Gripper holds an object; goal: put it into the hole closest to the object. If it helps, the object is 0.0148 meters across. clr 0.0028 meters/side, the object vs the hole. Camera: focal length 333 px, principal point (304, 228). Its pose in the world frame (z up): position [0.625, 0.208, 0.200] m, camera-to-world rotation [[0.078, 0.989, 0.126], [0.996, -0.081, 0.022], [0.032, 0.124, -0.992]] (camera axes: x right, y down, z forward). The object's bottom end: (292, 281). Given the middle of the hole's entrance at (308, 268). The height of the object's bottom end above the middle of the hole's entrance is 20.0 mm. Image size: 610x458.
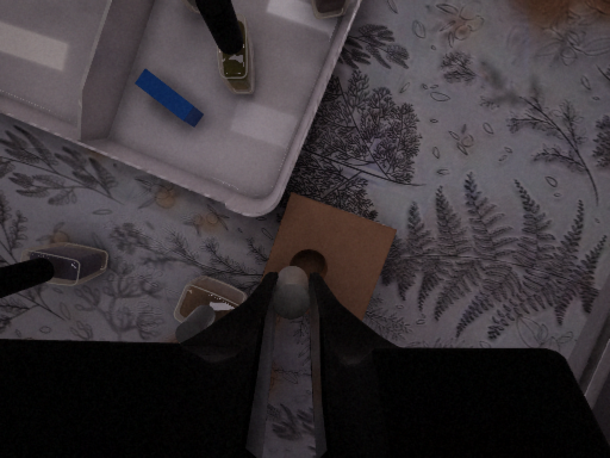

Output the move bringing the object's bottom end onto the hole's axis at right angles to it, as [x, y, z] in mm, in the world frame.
[-0.6, 8.6, 0.0]

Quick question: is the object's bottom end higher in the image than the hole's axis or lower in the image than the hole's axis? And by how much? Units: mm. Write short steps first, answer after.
Leading end at (292, 281), hole at (308, 268)
Gap along the axis ≈ 20.0 mm
Pushed straight in, it lands at (292, 270)
Its miss has a component of 2.3 px down in the image
Scale that way ≈ 1.84 px/mm
Offset = 2.3 / 1.84 = 1.2 mm
Final answer: Lower, 1.2 mm

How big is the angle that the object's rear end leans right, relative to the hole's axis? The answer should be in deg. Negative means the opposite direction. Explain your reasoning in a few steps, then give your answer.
Leading end at (292, 281)
20 mm back along its center line: (291, 294)
If it were straight, that would be at (291, 294)
The difference has a component of 0.4 px left
At about 2.43 px/mm, that's 0.4 / 2.43 = 0.2 mm
Its rear end leans asin(0.2 / 20) = 1° that way, so its leading end points right
Final answer: -1

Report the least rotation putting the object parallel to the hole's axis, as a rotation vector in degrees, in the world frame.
[0, 0, 0]

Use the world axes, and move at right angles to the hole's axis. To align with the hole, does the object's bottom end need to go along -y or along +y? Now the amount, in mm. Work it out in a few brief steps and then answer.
Move right ≈ 8.5 mm, along [0.08, 1.00, 0.00]
Move down in the image ≈ -1.2 mm, along [1.00, -0.08, 0.00]
y: 8.5 × 1.0 + -1.2 × -0.08 = 8.6 mm
Final answer: +y, 8.6 mm

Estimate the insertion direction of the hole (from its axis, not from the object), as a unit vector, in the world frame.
[0.00, 0.00, -1.00]
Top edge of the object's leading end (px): (292, 265)
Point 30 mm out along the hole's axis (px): (311, 284)
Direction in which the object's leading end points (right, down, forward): [-0.02, -0.12, 0.99]
